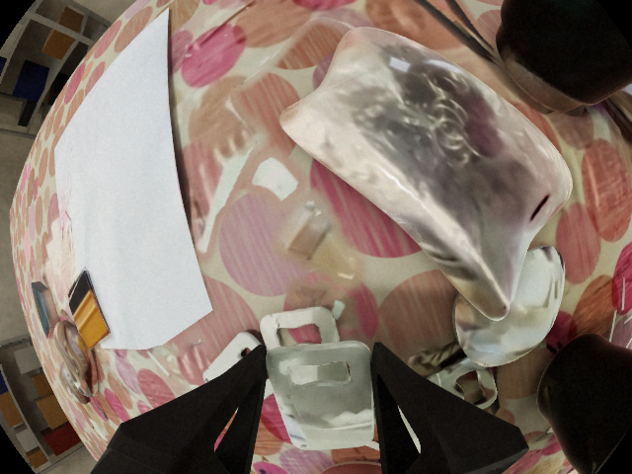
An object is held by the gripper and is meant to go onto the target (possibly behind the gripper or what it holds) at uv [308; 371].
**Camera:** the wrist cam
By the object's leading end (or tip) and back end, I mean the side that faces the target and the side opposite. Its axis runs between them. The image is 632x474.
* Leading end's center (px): (325, 404)
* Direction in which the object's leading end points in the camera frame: [0.04, -0.18, 0.98]
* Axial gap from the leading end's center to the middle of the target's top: 29 mm
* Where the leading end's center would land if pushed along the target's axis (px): (335, 375)

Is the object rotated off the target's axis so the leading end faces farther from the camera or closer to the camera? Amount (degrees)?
4 deg closer

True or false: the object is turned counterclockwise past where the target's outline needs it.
False

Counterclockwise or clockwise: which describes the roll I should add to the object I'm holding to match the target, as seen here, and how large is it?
Counterclockwise, 8°.
